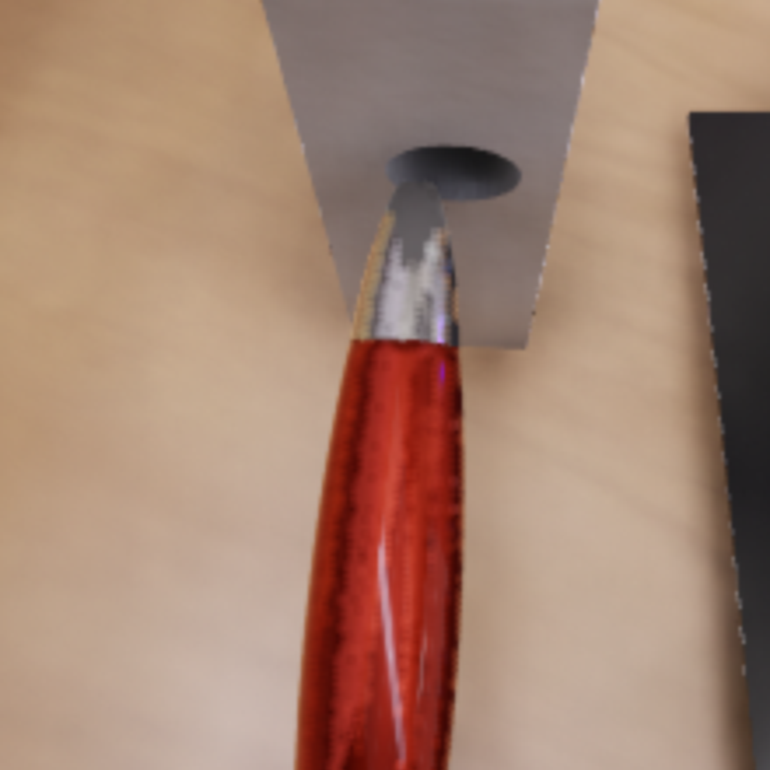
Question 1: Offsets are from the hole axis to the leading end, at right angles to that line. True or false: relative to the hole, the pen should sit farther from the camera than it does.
True
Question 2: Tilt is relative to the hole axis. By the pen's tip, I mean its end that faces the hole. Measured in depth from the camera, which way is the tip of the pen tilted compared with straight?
Toward the camera
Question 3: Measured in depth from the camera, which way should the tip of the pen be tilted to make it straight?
Away from the camera
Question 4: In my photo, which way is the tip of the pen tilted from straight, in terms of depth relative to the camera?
Toward the camera
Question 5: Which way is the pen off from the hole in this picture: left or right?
left
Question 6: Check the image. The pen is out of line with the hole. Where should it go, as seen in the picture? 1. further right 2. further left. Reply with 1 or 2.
1
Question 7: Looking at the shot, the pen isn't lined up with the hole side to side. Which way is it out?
Left
